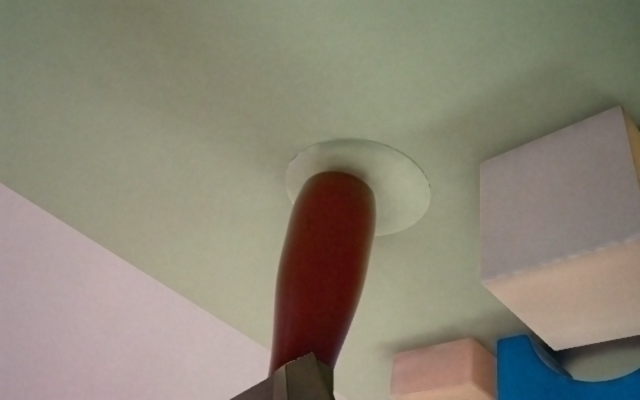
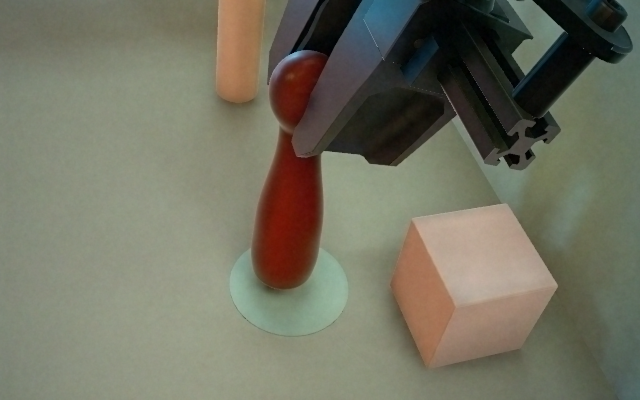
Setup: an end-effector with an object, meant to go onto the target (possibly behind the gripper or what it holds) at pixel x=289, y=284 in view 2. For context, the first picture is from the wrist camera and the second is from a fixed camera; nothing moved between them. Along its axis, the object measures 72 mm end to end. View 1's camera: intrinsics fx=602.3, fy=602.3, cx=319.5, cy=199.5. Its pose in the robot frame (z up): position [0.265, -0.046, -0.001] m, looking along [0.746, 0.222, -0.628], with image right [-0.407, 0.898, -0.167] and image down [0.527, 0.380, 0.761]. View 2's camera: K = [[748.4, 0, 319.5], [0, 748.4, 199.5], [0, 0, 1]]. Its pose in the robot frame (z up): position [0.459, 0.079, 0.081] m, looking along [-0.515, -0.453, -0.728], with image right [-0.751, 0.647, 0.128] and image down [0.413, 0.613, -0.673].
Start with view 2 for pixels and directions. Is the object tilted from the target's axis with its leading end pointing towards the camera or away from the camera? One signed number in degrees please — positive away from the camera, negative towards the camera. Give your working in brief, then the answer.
If it were straight, the object would be seen about 38° from end-on
It's seen about 40° from end-on
Its back end leans 40 - 38 = 2° away from the camera, so its leading end points towards the camera
Answer: -2

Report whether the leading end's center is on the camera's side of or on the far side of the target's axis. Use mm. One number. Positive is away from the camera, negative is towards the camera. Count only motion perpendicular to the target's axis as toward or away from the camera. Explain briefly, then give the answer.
View 2: leading end at (282, 267), target at (289, 284)
View 1: leading end at (338, 195), target at (356, 192)
Let g be the gap along the axis, d the offset away from view 2's camera, and s the offset to the right in view 2
s ≈ -2.8 mm
In view 2 it looks 4.4 mm out along the axis: 0.6 g + 0.8 d + 0.01 s = 4.4
In view 1 it looks 1.2 mm out along the axis: 0.76 g - 0.59 d - 0.25 s = 1.2
Solving: g = 3.1 mm, d = 3.2 mm
Answer: 3.2

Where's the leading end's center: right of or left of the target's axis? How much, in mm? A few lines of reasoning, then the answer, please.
Leading end at (282, 267), target at (289, 284)
Gap along the axis ≈ 3.1 mm
Pushed straight on, it lands at (281, 273)
Its miss has a component of 9.8 px left
Scale that way ≈ 3.5 px/mm
Offset = 9.8 / 3.5 = 2.8 mm
Answer: Left, 2.8 mm

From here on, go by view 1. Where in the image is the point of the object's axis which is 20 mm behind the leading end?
(323, 266)

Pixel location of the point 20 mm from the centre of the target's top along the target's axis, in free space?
(344, 264)

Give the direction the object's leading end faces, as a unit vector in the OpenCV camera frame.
[0.18, -0.74, 0.65]

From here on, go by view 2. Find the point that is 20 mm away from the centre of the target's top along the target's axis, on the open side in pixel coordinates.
(297, 239)

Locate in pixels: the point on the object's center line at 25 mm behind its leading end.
(290, 206)

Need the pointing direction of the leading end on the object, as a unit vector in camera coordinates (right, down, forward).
[-0.13, 0.70, 0.71]

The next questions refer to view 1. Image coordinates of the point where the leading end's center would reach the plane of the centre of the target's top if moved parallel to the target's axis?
(340, 185)

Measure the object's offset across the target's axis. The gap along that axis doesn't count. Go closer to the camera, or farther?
Farther.
